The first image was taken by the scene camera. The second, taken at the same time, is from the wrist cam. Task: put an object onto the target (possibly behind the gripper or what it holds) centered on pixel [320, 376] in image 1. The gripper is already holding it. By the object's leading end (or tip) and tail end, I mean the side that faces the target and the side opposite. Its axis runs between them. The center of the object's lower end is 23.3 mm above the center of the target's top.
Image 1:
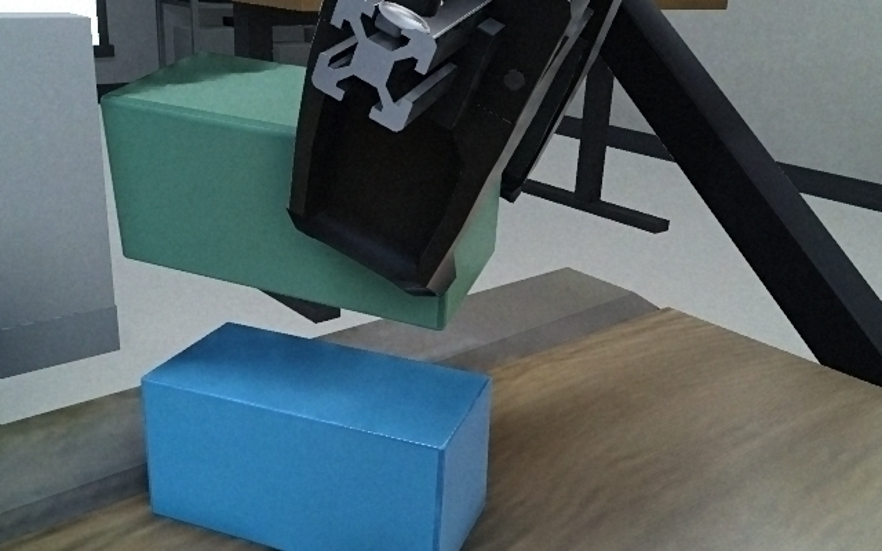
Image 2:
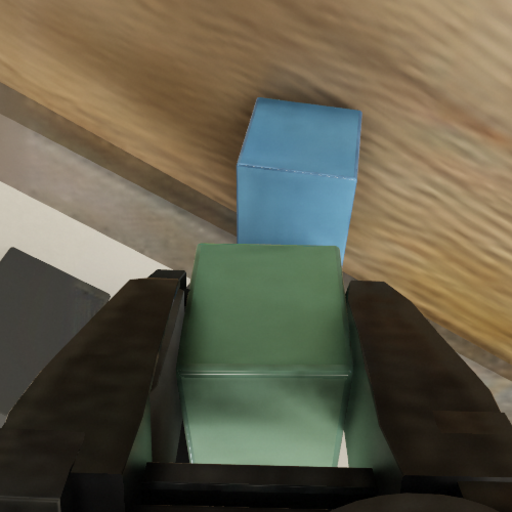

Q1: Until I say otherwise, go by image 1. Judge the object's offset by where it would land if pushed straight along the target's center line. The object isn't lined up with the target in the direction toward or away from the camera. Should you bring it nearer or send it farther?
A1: Nearer
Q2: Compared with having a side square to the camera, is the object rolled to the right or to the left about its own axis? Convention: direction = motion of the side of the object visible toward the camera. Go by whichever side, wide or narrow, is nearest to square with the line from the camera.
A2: left
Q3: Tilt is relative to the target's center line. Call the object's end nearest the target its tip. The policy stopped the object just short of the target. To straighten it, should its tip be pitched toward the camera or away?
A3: Its tip should be pitched toward the camera.
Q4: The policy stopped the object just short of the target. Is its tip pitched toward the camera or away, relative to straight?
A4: Its tip is pitched away from the camera.
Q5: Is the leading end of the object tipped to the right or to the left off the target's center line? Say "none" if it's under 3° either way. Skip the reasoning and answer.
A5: none
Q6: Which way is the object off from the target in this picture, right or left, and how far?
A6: Left, 1 mm
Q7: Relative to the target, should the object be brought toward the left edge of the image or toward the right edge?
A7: It should be brought toward the right edge.
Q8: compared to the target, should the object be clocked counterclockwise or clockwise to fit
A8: clockwise
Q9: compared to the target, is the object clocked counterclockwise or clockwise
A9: counterclockwise
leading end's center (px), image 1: [313, 255]
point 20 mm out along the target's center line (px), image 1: [320, 277]
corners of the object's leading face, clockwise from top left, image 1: [120, 258], [212, 193], [495, 251], [443, 334]
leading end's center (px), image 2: [267, 332]
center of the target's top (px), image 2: [289, 254]
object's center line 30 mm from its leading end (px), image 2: [264, 461]
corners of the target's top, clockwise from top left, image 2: [234, 161], [359, 179], [332, 327], [236, 310]
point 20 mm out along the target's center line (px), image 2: [276, 316]
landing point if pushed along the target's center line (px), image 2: [282, 259]
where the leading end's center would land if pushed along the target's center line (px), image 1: [313, 370]
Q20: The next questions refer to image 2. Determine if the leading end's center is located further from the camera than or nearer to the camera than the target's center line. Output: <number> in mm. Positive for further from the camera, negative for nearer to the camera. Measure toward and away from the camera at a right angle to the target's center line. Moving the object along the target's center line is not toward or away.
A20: 3
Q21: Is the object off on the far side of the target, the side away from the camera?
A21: Yes
